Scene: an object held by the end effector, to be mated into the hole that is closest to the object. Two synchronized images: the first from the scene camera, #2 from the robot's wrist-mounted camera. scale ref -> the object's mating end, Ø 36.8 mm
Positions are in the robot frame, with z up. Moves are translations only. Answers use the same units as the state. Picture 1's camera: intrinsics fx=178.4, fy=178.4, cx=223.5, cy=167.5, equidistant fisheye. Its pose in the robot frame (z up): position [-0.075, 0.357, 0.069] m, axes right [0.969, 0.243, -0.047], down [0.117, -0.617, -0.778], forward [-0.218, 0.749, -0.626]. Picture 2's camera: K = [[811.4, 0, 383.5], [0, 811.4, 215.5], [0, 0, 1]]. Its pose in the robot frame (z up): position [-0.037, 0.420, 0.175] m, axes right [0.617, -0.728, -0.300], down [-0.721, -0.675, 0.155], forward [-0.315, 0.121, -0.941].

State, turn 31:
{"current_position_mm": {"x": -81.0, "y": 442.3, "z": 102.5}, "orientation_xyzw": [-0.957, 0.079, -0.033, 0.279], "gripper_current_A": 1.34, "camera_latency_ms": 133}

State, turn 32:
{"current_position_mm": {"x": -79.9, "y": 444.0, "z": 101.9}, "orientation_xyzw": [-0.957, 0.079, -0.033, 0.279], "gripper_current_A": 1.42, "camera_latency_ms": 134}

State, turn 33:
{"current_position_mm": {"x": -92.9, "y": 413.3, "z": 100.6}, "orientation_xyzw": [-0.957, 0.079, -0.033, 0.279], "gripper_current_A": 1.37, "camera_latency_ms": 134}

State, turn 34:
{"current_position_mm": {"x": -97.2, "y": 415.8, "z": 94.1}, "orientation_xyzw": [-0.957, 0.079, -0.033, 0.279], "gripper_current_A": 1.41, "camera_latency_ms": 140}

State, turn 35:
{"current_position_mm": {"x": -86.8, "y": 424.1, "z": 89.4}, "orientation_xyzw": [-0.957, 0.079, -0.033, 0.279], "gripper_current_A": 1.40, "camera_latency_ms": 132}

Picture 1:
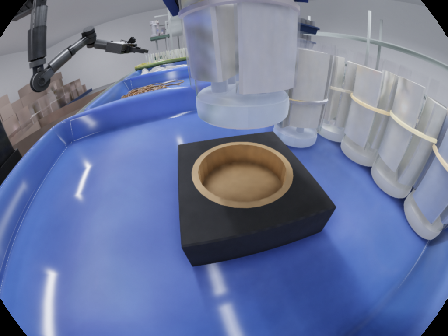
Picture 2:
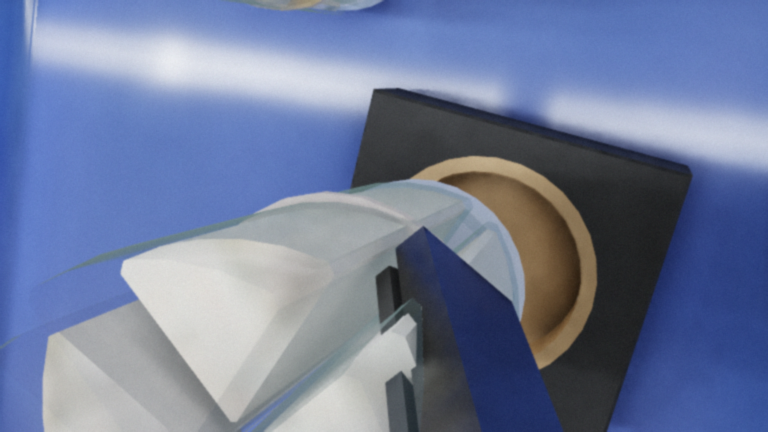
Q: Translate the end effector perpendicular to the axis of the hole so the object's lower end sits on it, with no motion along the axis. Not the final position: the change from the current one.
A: {"x": 1.1, "y": -6.1, "z": 0.0}
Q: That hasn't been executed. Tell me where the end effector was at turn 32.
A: {"x": -79.9, "y": 444.0, "z": 101.9}
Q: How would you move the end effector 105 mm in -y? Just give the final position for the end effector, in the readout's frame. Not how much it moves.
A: {"x": -86.8, "y": 319.1, "z": 89.4}
